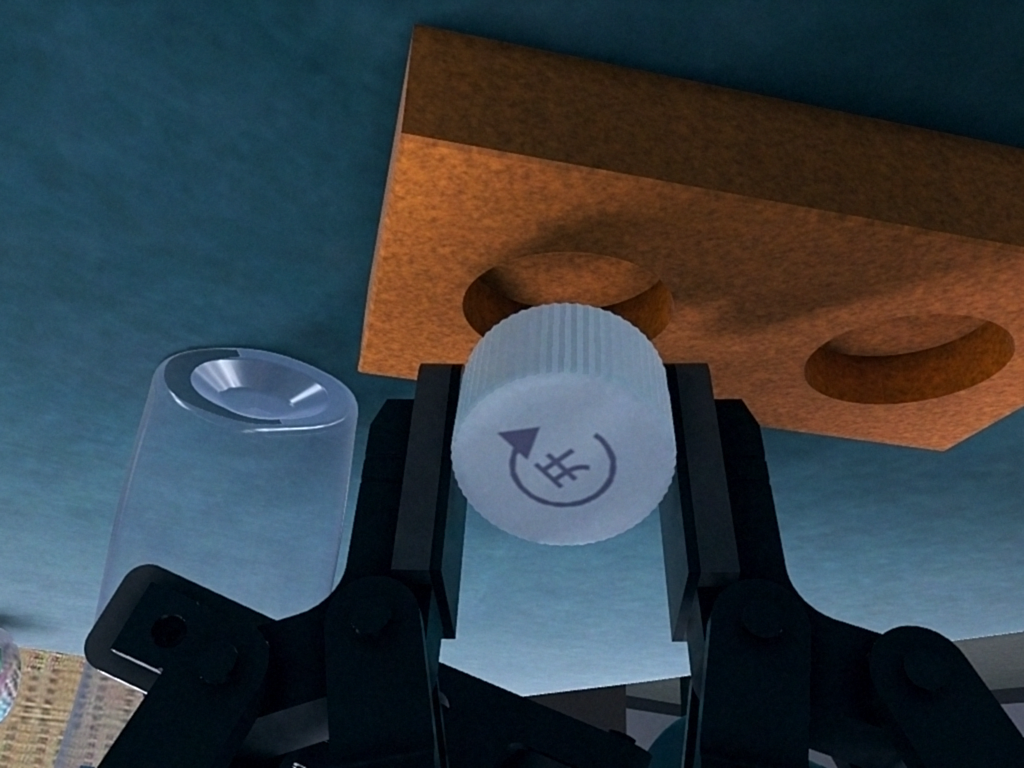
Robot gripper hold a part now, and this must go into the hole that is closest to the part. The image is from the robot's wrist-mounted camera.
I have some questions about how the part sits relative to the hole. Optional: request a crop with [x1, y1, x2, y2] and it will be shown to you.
[340, 60, 810, 530]
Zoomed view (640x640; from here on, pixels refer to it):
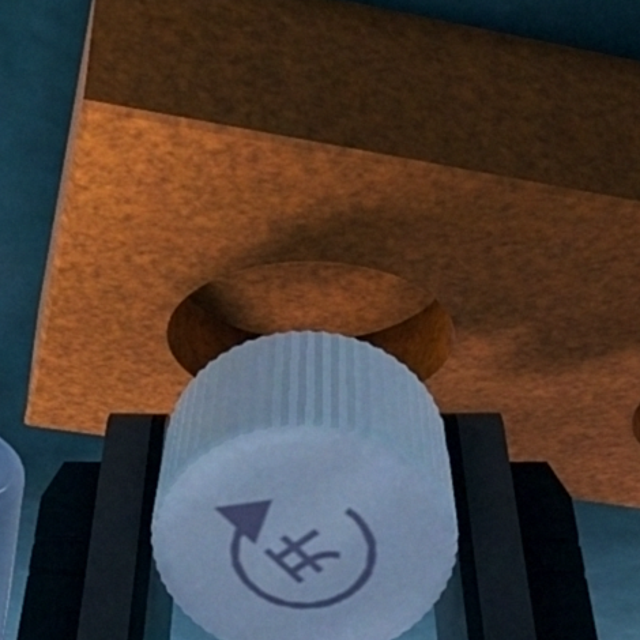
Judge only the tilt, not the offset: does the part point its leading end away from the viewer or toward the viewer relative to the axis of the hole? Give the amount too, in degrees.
Away, 31 degrees
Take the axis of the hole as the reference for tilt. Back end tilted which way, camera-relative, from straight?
Toward the camera.
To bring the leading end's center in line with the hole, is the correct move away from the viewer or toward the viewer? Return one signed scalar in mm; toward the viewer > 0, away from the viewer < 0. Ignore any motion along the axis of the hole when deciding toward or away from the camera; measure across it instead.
-8.8
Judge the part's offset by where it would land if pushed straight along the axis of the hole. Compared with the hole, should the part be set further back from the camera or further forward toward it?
Further back
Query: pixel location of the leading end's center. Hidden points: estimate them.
[305, 452]
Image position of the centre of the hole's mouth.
[309, 342]
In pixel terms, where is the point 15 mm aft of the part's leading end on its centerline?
[303, 532]
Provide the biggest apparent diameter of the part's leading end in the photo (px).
279 px
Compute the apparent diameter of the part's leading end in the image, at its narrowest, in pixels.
232 px
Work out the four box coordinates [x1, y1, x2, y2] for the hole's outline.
[166, 261, 454, 408]
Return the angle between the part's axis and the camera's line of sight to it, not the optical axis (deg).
34 degrees
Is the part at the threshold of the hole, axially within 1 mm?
No
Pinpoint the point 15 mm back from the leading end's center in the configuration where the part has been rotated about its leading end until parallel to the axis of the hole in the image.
[303, 577]
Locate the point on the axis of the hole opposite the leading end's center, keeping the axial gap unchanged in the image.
[307, 484]
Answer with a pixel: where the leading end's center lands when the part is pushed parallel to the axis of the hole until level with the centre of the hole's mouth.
[308, 305]
